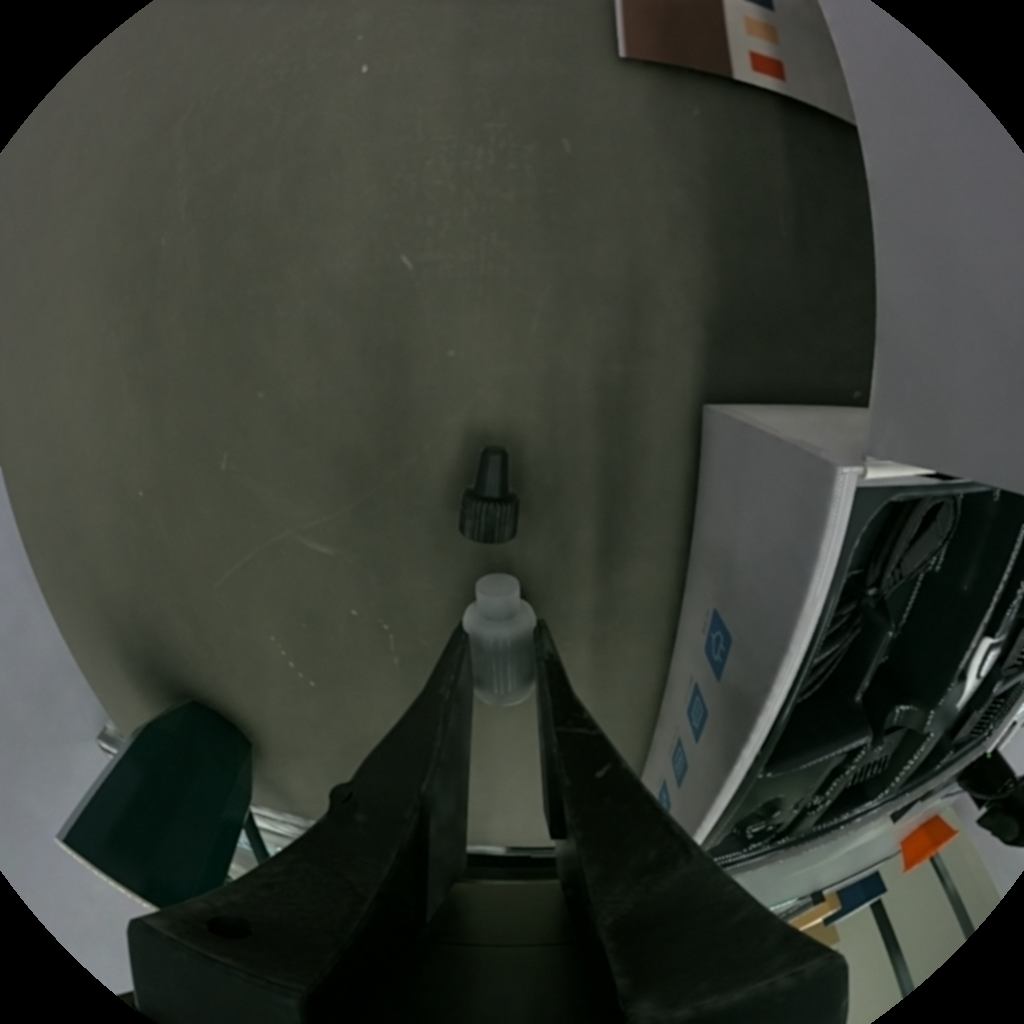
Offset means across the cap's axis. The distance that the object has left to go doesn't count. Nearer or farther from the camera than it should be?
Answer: nearer
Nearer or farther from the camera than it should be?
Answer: nearer
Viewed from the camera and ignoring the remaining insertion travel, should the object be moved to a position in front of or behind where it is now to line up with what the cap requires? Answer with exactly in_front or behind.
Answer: behind
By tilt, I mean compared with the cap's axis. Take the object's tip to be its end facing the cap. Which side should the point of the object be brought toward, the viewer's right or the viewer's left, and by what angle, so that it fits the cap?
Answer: The viewer's right, 8°
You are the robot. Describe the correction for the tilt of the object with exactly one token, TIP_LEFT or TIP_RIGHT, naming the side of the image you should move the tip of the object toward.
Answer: TIP_RIGHT
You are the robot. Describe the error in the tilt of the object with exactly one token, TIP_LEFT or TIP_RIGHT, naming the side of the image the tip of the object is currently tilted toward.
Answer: TIP_LEFT
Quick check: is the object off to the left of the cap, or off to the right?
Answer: It's off to the right.
